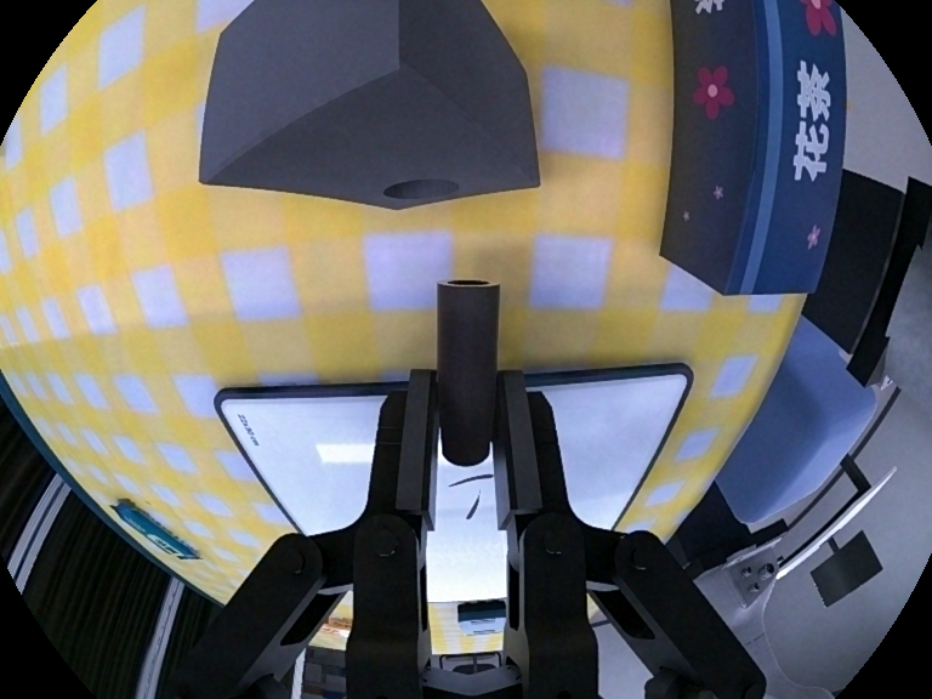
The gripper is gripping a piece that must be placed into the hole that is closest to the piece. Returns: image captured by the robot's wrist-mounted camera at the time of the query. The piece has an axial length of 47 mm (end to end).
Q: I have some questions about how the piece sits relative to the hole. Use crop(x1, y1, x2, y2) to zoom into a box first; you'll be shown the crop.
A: crop(230, 80, 670, 520)
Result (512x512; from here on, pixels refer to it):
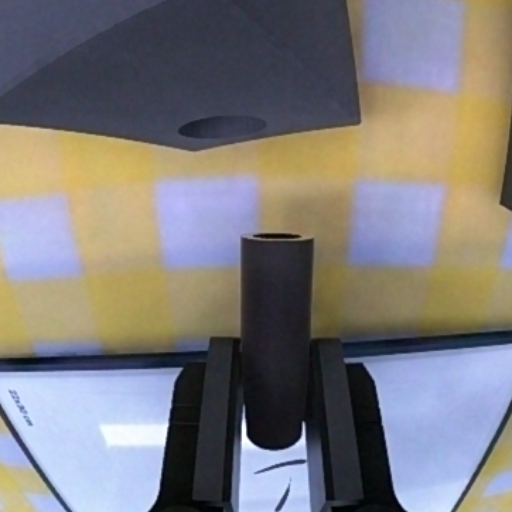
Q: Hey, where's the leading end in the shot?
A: (277, 234)
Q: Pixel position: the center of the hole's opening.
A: (222, 128)
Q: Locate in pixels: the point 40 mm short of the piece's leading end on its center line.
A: (274, 409)
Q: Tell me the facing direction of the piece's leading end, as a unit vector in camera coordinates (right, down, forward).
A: [0.01, -0.96, -0.27]
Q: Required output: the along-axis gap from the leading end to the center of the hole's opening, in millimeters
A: 20.8 mm
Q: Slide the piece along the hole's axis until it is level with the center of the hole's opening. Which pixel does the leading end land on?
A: (269, 135)
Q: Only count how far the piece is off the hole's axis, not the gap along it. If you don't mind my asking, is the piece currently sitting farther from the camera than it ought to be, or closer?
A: farther
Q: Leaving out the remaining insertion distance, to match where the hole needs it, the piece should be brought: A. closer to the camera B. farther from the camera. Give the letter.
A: A
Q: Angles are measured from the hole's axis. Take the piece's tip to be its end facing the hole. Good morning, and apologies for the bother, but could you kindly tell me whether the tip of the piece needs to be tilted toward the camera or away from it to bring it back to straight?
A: Away
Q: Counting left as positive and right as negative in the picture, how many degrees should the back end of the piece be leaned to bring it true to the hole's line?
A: -4°
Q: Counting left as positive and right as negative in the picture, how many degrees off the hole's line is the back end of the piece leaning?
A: 4°
